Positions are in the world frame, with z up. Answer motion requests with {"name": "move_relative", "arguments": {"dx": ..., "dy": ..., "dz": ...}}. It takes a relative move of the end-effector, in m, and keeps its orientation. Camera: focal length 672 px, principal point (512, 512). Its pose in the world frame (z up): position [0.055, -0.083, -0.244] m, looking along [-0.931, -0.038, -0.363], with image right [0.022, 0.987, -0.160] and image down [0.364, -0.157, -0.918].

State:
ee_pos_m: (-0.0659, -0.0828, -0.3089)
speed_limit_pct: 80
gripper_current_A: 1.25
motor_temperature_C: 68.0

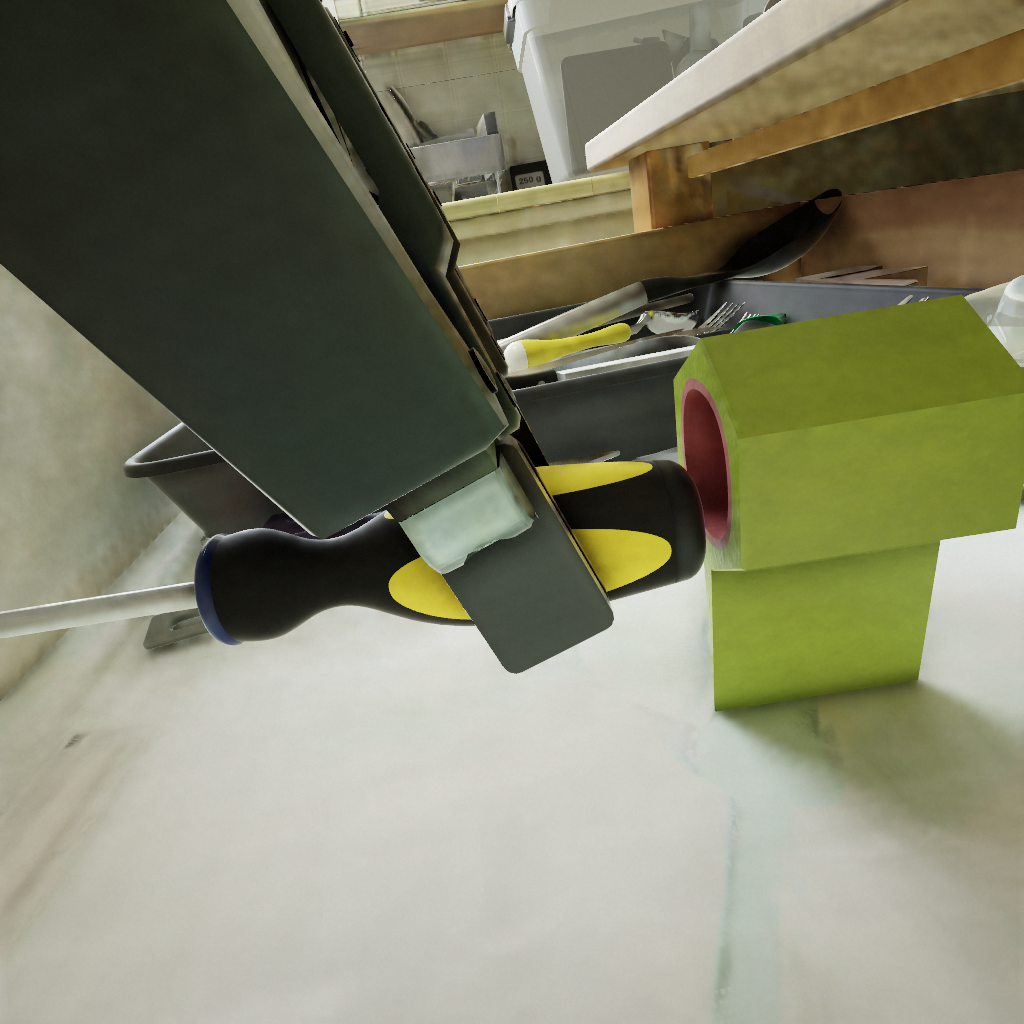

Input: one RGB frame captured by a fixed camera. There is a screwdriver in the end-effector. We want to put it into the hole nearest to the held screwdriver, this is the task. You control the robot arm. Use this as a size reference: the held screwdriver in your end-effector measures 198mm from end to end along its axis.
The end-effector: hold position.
{"name": "move_relative", "arguments": {"dx": 0.0000, "dy": 0.0000, "dz": 0.0000}}
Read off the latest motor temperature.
68.0 C
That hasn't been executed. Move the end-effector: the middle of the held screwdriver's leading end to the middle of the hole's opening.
{"name": "move_relative", "arguments": {"dx": -0.0029, "dy": 0.0023, "dz": 0.0093}}
